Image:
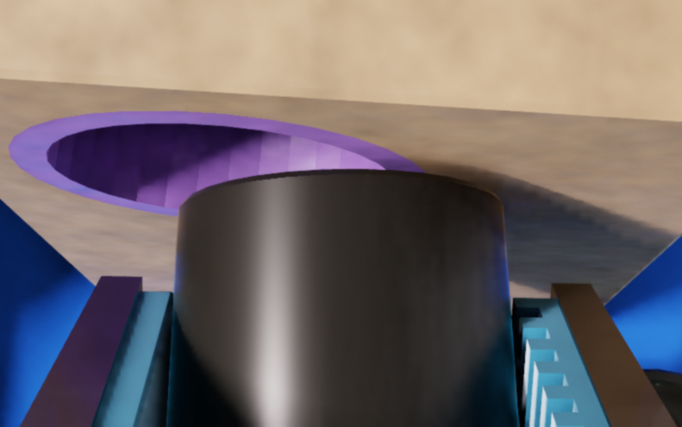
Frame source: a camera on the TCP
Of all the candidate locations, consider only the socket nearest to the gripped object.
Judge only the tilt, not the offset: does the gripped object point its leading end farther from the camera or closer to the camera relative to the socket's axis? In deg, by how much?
closer, 1°
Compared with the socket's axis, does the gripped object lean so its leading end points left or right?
left
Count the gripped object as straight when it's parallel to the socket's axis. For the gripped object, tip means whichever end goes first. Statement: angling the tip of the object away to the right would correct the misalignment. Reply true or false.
true
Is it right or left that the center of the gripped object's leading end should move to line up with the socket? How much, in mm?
left, 11 mm
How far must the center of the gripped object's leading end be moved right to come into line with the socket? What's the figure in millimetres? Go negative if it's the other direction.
-11
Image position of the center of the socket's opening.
[224, 176]
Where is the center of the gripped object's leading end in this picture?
[341, 207]
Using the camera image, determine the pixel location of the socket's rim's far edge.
[227, 215]
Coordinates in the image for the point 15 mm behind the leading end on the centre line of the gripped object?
[343, 376]
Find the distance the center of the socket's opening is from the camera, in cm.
11.8 cm
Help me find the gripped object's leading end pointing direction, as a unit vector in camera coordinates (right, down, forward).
[-0.03, -0.95, 0.31]
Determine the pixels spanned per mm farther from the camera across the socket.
2.8
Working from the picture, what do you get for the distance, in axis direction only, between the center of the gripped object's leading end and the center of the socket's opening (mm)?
2 mm
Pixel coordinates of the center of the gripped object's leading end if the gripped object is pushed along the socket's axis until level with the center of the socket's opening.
[343, 183]
